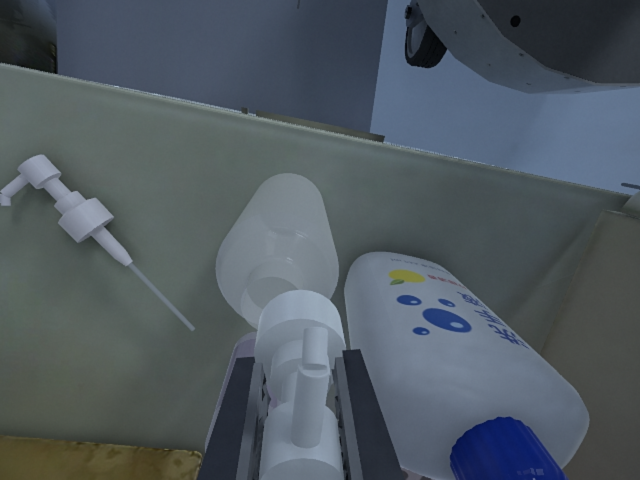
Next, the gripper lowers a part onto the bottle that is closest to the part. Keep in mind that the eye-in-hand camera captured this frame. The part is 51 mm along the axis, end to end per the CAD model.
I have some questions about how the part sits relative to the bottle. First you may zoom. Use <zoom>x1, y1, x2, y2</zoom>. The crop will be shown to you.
<zoom>150, 170, 460, 480</zoom>
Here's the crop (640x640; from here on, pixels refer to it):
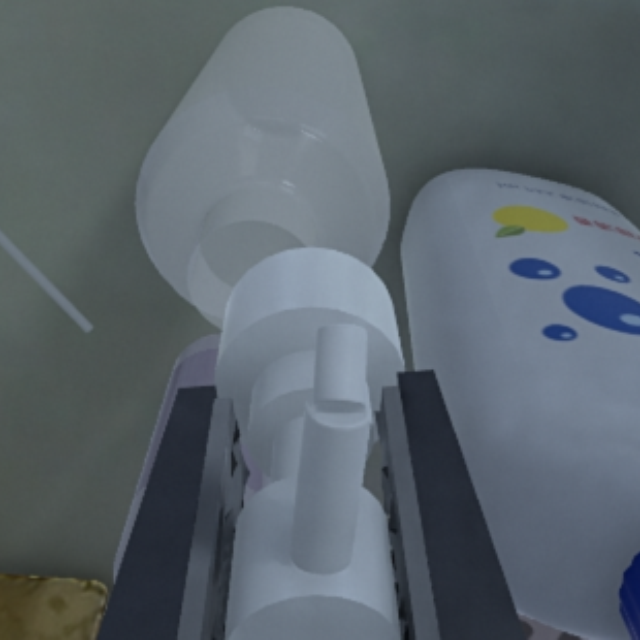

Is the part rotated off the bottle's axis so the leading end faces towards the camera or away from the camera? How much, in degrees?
1° towards

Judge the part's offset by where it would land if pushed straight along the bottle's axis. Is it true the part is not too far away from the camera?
No

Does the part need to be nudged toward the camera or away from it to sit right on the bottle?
Toward it
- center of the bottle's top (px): [258, 240]
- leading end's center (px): [309, 320]
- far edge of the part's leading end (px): [302, 390]
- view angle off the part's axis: 32°
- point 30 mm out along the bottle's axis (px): [241, 342]
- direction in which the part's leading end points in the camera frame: [-0.06, -0.33, 0.94]
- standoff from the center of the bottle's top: 15 mm
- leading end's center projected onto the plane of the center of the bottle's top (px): [310, 273]
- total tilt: 2°
